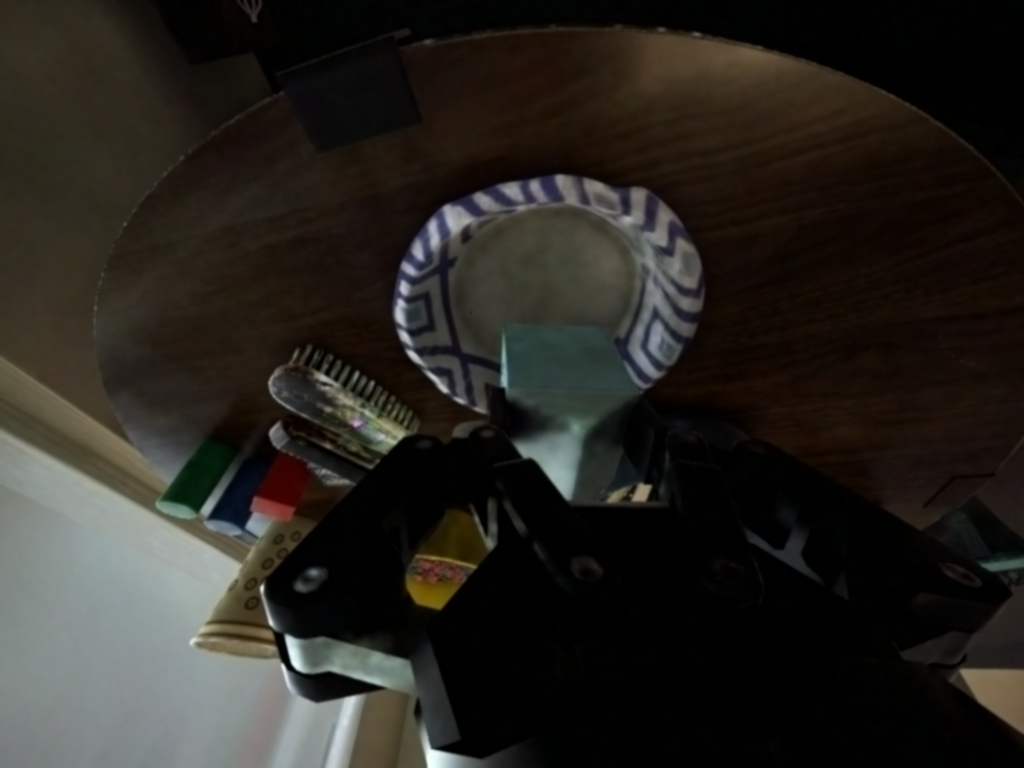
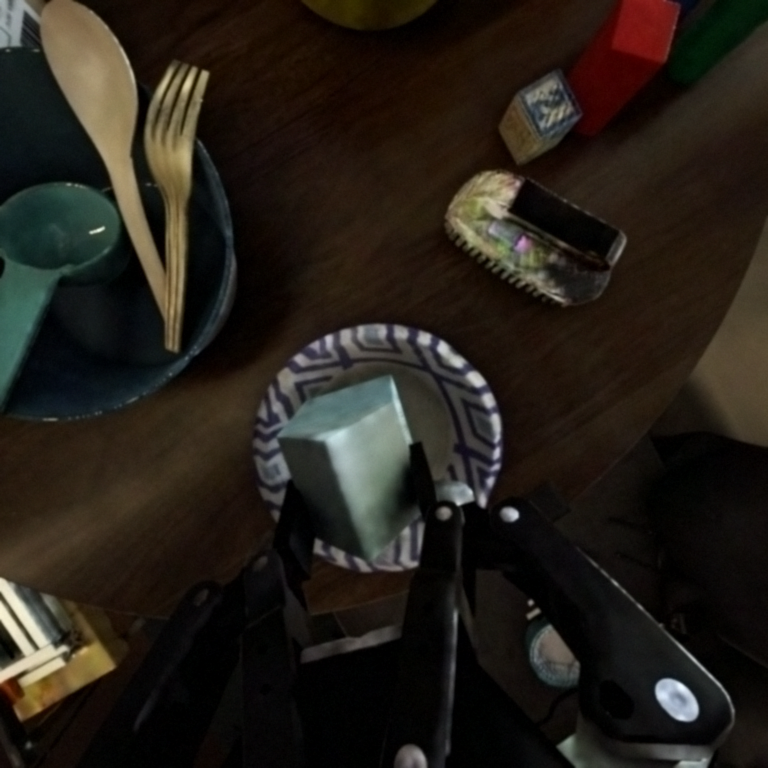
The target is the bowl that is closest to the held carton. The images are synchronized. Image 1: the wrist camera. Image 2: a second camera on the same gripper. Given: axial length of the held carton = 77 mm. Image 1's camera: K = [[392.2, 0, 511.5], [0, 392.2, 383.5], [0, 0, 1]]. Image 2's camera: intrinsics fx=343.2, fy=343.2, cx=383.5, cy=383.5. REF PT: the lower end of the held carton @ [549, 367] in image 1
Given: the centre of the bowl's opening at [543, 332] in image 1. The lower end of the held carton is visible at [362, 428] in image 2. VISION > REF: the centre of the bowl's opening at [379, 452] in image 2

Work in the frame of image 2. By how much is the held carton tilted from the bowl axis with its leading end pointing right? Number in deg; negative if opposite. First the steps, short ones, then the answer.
Leading end at [362, 428]
50 mm back along its center line: [354, 469]
If it were straight, that would be at [358, 450]
The difference has a component of 3.8 px left
At about 2.34 px/mm, that's 3.8 / 2.34 = 1.6 mm
Its tail end leans asin(1.6 / 50) = 2° that way, so its leading end points right
Answer: +2
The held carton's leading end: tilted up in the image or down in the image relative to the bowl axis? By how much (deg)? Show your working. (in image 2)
Leading end at [362, 428]
50 mm back along its center line: [354, 469]
If it were straight, that would be at [358, 450]
The difference has a component of 20.2 px down in the image
At about 2.31 px/mm, that's 20.2 / 2.31 = 8.7 mm
Its tail end leans asin(8.7 / 50) = 10° that way, so its leading end points up in the image
Answer: Up, 10°
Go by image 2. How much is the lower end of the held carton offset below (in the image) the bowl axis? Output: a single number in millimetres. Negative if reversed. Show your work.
Leading end at [362, 428], bowl at [379, 452]
Gap along the axis ≈ 6.1 mm
Pushed straight in, it lands at [362, 426]
Its miss has a component of 26.4 px up in the image
Scale that way ≈ 1.68 px/mm
Offset = 26.4 / 1.68 = 15.7 mm
Answer: -15.7
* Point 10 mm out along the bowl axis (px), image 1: [543, 345]
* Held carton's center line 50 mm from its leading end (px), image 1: [563, 434]
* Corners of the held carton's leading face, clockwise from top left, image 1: [502, 322], [605, 324], [588, 405], [500, 405]
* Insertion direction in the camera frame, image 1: [0.05, -0.71, 0.70]
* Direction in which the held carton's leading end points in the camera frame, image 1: [-0.04, -0.59, 0.80]
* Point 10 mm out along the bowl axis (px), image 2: [379, 457]
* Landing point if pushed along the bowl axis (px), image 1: [549, 359]
